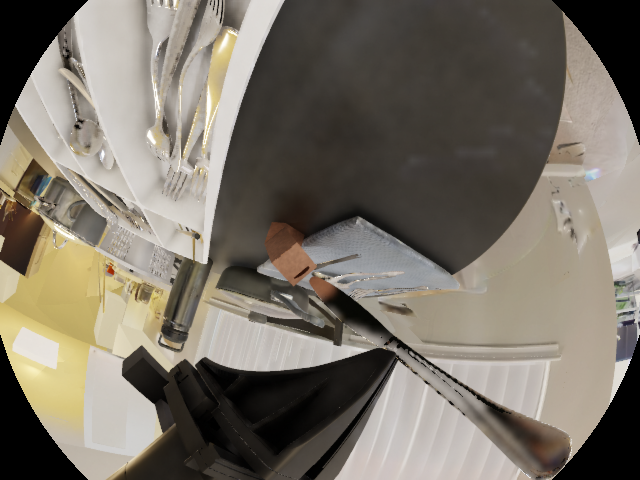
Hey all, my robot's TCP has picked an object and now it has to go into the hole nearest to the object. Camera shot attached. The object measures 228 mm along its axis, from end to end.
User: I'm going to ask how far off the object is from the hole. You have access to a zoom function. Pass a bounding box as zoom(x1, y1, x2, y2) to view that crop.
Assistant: zoom(260, 240, 360, 340)
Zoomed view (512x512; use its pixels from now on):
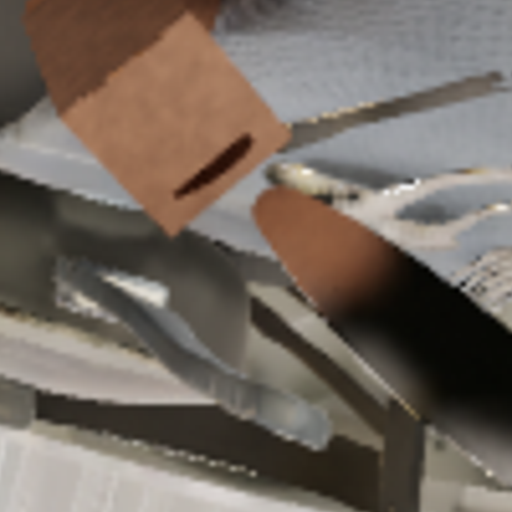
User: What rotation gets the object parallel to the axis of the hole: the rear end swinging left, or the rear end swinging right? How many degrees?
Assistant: 6° left
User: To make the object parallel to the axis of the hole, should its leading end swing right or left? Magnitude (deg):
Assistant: 6° right
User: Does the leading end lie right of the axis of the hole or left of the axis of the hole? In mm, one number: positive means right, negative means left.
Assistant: 7
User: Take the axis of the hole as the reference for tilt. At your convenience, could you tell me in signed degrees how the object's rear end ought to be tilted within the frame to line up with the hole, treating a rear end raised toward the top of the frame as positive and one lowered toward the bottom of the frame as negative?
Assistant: -4°
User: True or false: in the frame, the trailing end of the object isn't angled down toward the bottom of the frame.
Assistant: True
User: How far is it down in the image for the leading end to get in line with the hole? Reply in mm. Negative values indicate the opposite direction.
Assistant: -3
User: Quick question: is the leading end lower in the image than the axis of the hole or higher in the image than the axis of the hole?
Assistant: Lower
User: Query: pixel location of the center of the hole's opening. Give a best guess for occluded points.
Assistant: [215, 169]
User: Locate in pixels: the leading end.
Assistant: [260, 194]
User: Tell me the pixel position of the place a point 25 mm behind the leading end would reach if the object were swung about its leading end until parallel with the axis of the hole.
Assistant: [306, 257]
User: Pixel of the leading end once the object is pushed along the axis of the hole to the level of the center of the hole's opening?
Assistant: [248, 177]
